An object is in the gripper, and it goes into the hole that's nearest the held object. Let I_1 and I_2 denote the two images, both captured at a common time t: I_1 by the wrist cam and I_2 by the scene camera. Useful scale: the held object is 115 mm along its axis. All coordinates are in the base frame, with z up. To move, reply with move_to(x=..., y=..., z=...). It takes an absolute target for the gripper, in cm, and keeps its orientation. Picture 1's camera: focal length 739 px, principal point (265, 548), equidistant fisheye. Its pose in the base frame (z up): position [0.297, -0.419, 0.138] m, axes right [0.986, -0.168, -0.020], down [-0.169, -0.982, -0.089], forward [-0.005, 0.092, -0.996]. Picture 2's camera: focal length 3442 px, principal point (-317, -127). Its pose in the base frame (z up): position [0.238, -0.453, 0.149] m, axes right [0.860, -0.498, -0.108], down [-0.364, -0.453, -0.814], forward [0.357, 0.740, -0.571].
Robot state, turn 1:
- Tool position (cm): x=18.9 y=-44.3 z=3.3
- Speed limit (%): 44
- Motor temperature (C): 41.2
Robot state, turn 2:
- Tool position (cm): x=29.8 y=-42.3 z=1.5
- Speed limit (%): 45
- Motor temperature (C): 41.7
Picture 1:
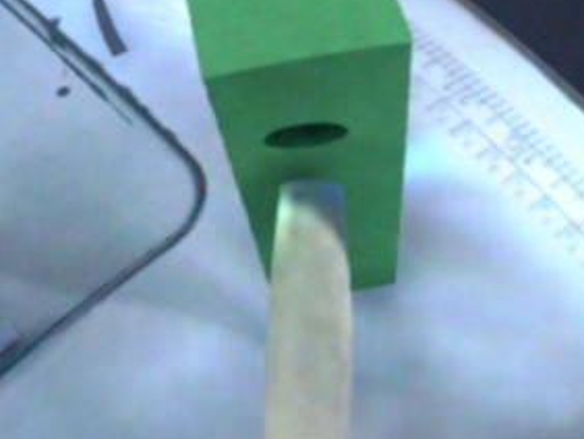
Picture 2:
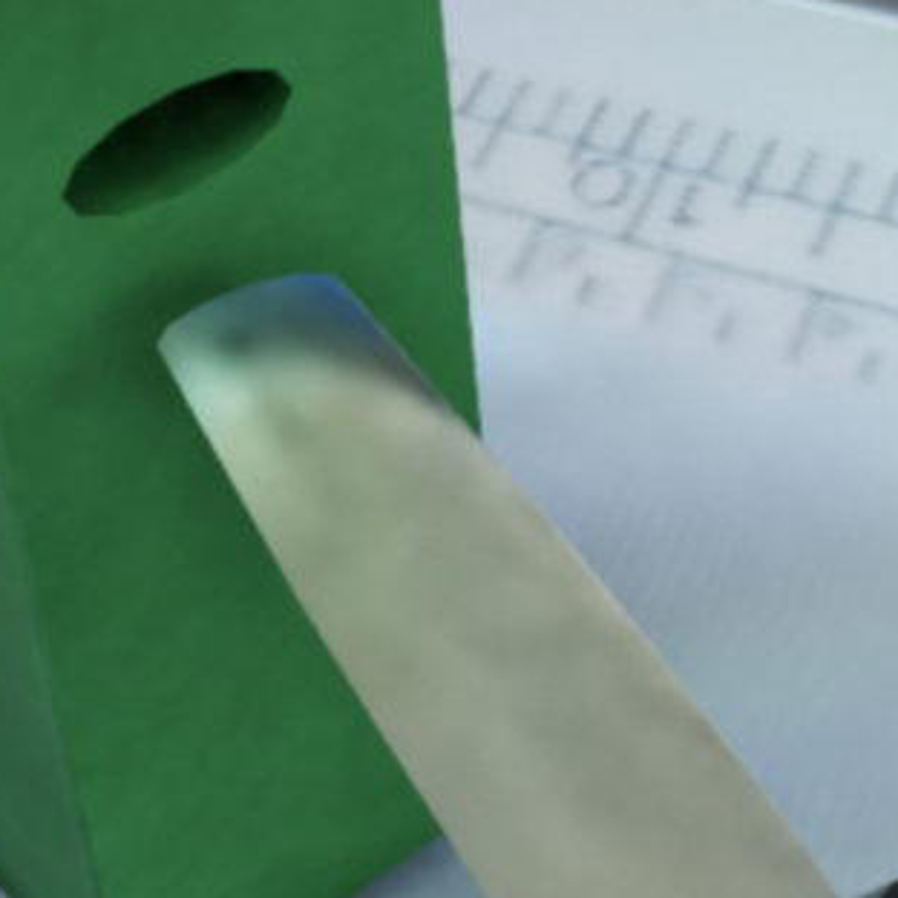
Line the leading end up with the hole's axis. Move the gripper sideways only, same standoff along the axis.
move_to(x=29.8, y=-42.3, z=2.2)

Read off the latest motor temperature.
41.7 C

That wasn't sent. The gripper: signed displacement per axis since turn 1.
x=10.9 y=2.0 z=-1.8
